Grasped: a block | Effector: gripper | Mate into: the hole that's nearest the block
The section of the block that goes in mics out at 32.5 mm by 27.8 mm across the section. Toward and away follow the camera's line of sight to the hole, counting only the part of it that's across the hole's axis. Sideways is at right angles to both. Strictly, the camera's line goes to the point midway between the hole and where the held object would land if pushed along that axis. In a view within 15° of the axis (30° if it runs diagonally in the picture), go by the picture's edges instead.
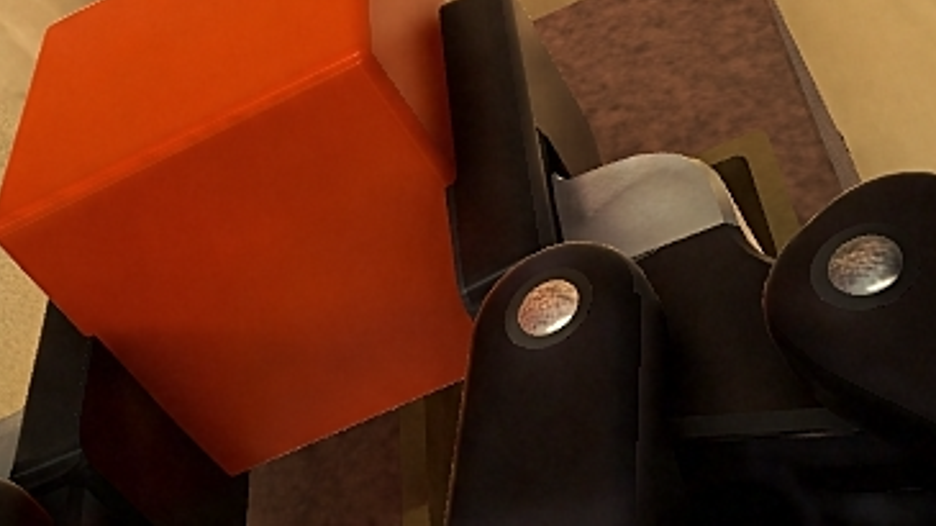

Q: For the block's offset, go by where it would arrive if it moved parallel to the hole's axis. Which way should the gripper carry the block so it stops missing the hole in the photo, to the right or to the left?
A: It should carry it to the right.
